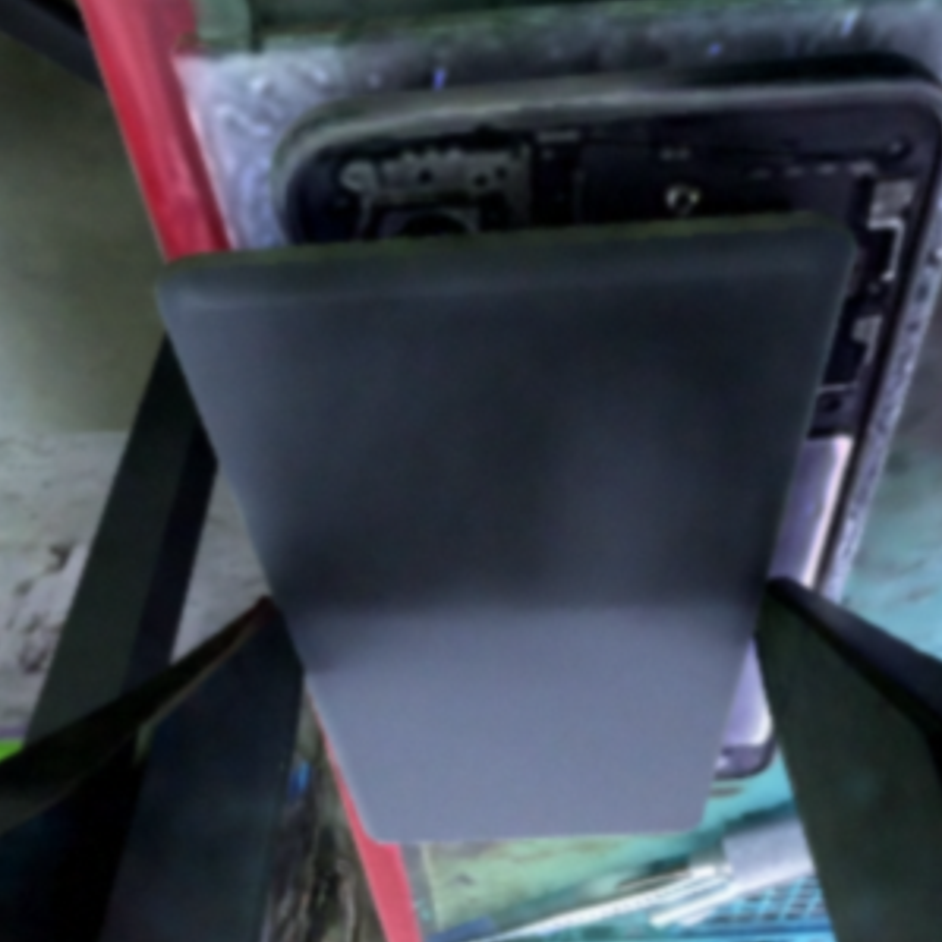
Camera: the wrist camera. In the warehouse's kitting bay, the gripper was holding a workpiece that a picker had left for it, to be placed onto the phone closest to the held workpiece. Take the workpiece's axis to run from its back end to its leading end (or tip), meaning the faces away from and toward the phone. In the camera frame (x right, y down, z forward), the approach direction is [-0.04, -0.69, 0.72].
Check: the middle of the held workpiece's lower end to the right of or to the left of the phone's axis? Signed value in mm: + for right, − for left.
-14.5
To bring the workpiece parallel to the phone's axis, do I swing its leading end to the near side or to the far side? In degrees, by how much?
Far side, 1 degree
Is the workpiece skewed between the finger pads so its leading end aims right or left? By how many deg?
Unclear from this view: somewhere between 16 degrees left and 16 degrees right. A closer look or another angle would help.
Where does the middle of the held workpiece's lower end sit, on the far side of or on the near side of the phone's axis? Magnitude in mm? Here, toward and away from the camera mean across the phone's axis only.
Near side, 11.0 mm
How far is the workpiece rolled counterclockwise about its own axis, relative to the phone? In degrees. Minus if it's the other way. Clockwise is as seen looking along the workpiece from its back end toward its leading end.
-1
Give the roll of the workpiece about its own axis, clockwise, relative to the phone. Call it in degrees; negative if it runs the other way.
1
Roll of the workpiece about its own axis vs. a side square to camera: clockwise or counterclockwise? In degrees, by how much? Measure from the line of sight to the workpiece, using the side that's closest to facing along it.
0 degrees
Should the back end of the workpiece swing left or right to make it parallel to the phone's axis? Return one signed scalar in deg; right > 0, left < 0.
1
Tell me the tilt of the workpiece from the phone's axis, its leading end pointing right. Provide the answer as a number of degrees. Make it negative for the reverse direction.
1
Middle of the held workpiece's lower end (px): x=521, y=639
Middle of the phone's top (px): x=610, y=636
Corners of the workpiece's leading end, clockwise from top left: x=134, y=248, x=866, y=207, x=701, y=821, x=366, y=834
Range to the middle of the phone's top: 16.5 cm
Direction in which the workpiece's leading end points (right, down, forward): [-0.02, -0.71, 0.71]
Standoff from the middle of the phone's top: 5.8 mm
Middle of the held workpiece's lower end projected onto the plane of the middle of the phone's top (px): x=519, y=608
